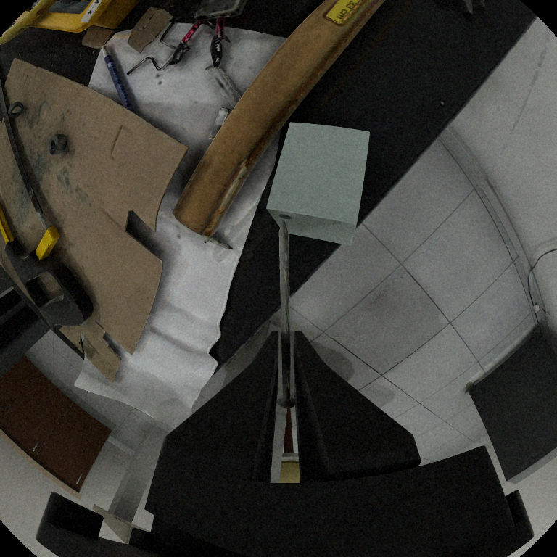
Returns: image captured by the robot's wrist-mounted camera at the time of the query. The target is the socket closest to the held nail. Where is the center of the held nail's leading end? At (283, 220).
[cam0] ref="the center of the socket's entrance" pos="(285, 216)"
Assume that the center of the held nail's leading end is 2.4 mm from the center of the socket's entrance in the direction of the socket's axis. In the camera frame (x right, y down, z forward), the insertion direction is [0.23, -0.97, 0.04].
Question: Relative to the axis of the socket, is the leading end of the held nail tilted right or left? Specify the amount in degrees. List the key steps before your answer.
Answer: Leading end at (283, 220)
50 mm back along its center line: (285, 333)
If it were straight, that would be at (256, 333)
The difference has a component of 29.4 px right
At about 2.29 px/mm, that's 29.4 / 2.29 = 12.8 mm
Its rear end leans asin(12.8 / 50) = 15° that way, so its leading end points left
=> 15° left

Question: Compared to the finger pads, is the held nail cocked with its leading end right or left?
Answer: Left

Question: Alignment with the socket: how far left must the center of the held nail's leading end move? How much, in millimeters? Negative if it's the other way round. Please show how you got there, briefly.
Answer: Leading end at (283, 220), socket at (285, 216)
Gap along the axis ≈ 2.4 mm
Pushed straight in, it lands at (284, 215)
Its miss has a component of 1.1 px left
Scale that way ≈ 2.27 px/mm
Offset = 1.1 / 2.27 = 0.5 mm
=> -0.5

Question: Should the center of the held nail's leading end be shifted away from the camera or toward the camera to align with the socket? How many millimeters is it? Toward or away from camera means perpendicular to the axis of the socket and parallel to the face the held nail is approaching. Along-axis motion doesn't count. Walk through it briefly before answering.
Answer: Leading end at (283, 220), socket at (285, 216)
Gap along the axis ≈ 2.4 mm
Pushed straight in, it lands at (284, 215)
Its miss has a component of 1.3 px toward the camera
Scale that way ≈ 0.64 px/mm
Offset = 1.3 / 0.64 = 2.0 mm
=> 2.0 mm away

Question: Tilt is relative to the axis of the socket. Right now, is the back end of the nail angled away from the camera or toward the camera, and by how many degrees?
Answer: Away from the camera, 7 degrees

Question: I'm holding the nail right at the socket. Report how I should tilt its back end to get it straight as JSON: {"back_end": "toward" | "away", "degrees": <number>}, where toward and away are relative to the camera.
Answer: {"back_end": "toward", "degrees": 7}
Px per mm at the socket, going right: 2.3
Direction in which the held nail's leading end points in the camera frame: [-0.02, -1.00, -0.08]
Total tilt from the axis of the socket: 16°
